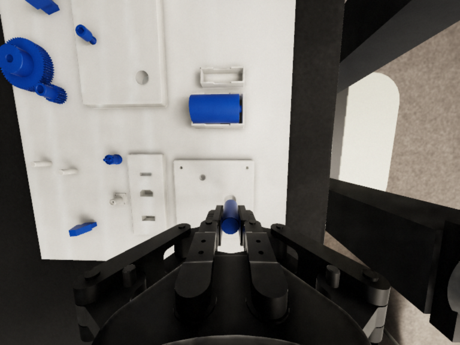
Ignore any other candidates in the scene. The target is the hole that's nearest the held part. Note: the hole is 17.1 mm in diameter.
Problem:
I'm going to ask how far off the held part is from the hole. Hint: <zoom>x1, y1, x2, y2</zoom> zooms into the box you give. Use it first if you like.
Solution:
<zoom>170, 140, 270, 240</zoom>
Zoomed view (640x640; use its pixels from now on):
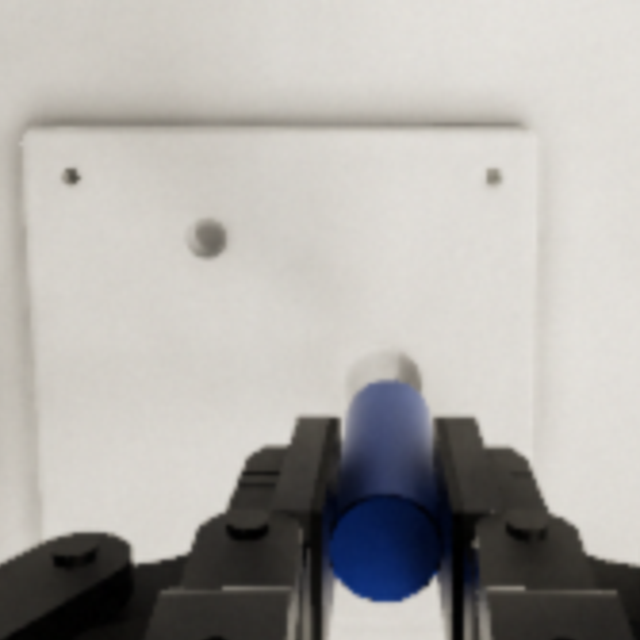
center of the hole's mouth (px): (381, 385)
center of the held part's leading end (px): (388, 420)
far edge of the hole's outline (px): (377, 423)
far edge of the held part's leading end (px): (383, 460)
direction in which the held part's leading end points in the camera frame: [0.01, -0.14, 0.99]
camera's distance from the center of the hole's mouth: 20.9 cm

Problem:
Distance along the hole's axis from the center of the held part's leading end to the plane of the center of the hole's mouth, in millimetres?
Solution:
Can't tell exactly at this size: about 16 to 37 mm. A closer look would help.
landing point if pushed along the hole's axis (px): (392, 377)

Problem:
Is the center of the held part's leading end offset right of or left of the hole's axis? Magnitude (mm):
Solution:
right, 2.1 mm

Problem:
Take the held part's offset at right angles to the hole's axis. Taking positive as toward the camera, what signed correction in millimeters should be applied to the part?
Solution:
-1.9 mm

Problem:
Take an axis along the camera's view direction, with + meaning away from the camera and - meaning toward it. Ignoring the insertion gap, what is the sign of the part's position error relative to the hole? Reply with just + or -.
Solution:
-
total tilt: 1.7 deg
